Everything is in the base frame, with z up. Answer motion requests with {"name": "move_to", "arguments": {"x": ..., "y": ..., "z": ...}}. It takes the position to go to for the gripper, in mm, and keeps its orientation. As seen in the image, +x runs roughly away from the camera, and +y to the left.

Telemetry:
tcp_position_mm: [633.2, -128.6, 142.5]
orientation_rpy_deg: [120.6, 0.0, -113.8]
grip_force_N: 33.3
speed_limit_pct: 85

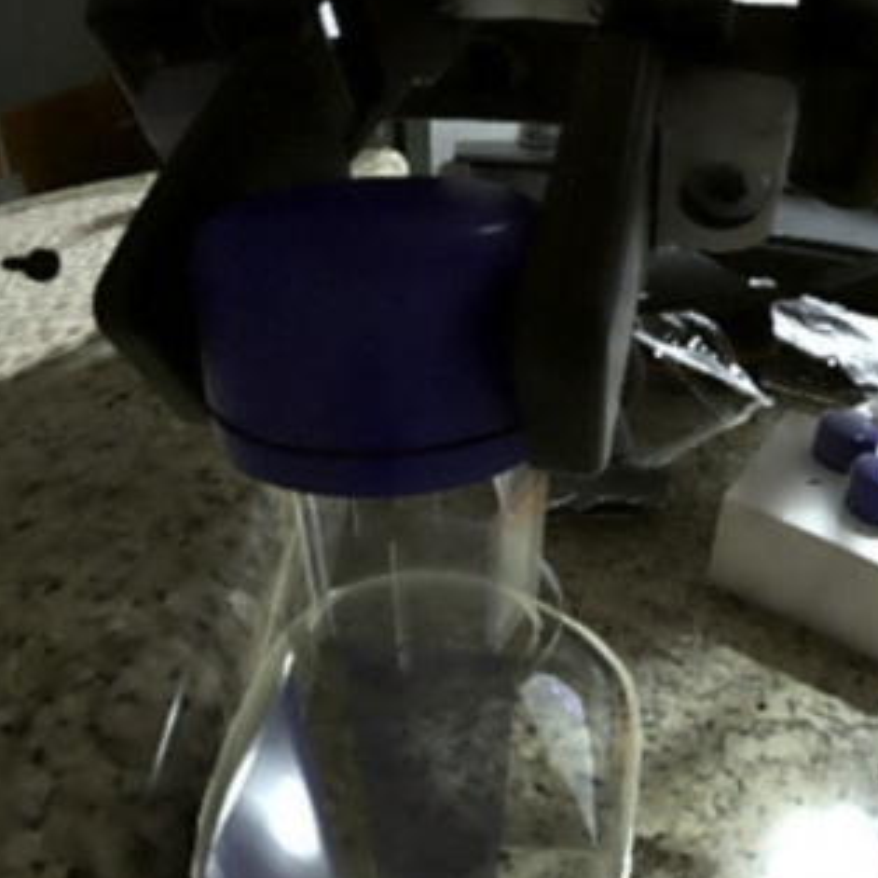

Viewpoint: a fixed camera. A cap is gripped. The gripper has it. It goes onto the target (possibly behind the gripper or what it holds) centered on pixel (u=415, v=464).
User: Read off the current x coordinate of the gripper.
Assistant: 633.2 mm
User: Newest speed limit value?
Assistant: 85%
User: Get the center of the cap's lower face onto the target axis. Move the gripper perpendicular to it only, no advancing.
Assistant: {"name": "move_to", "arguments": {"x": 634.9, "y": -131.3, "z": 142.5}}
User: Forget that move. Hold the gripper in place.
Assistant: {"name": "move_to", "arguments": {"x": 633.2, "y": -128.6, "z": 142.5}}
